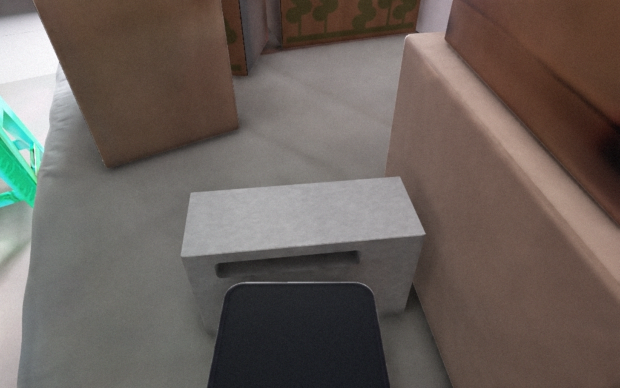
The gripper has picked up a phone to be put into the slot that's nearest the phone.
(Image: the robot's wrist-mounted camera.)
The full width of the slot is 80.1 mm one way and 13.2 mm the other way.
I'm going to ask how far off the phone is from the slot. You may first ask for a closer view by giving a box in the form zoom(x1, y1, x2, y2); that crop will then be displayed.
zoom(100, 58, 430, 388)
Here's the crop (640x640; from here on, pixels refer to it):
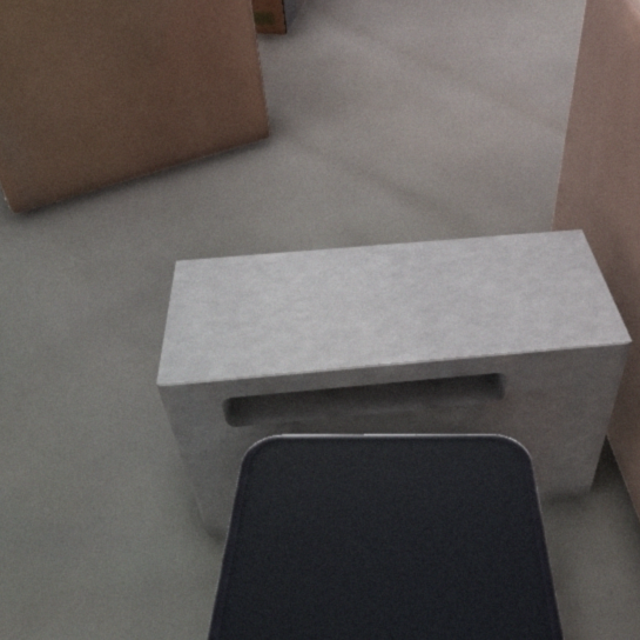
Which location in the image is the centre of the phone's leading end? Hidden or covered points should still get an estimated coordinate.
(387, 443)
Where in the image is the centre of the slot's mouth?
(367, 399)
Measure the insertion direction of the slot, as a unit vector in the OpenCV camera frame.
[-0.12, -0.66, 0.74]
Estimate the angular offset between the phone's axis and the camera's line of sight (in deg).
50.3°
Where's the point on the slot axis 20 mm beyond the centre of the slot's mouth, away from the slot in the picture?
(372, 460)
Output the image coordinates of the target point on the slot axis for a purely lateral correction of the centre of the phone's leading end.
(370, 435)
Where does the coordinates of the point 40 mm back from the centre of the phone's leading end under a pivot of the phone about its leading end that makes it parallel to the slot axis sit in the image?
(403, 583)
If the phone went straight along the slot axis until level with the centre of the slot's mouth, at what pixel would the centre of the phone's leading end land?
(383, 407)
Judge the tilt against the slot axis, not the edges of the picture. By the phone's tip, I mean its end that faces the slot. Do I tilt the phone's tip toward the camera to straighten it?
Yes.
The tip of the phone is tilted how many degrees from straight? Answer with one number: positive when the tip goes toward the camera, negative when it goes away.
-4.7°
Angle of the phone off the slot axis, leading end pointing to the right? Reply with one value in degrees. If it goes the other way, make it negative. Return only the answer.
5.6
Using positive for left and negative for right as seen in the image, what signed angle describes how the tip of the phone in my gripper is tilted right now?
-5.6°
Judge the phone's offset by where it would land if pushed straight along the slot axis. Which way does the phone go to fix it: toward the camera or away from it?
Toward the camera, 4 mm.
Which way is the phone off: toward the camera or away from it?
Away from the camera, 4 mm.
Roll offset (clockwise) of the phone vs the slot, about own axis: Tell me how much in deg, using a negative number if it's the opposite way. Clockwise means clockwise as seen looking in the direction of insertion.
1.2
